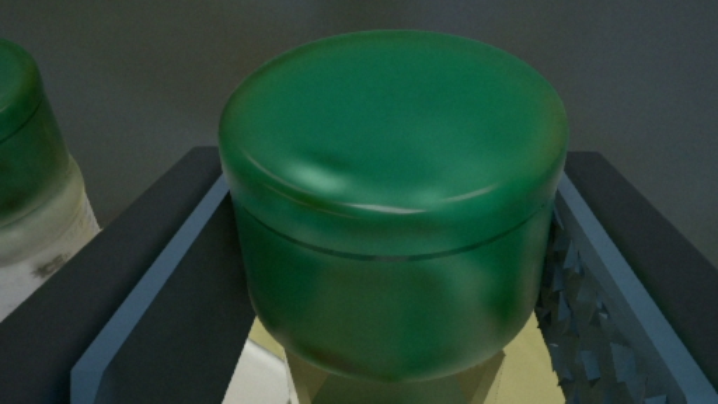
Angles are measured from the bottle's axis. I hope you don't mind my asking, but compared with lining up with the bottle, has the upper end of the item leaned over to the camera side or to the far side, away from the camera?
Far side
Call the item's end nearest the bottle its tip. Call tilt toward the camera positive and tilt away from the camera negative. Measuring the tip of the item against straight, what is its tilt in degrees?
+6°
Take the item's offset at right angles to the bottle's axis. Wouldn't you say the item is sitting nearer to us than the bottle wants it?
No
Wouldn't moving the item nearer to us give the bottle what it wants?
Yes
